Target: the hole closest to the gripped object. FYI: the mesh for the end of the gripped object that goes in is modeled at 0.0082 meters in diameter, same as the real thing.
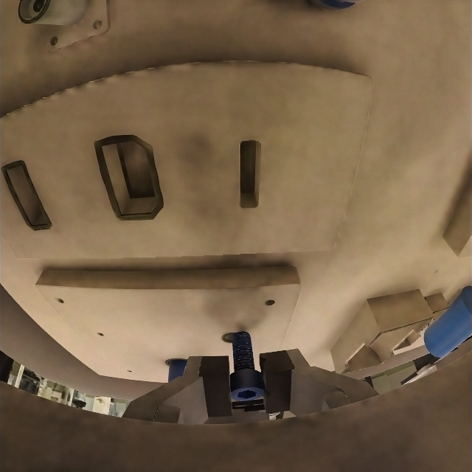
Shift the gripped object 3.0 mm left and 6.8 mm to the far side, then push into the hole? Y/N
No. Tilt the gripped object's back end 13 deg to the far side, pivoting on its leading end. Then make that move, and guide it straight in.

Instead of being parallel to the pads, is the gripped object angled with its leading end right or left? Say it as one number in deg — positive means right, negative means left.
0
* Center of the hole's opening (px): (234, 338)
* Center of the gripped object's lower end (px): (241, 337)
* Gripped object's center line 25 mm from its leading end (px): (246, 387)
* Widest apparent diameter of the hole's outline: 19 px
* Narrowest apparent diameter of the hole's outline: 8 px
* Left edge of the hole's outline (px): (224, 338)
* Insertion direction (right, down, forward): [-0.05, -0.65, 0.76]
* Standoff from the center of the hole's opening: 3.0 mm
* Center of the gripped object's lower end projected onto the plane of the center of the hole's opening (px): (240, 331)
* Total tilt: 13 deg
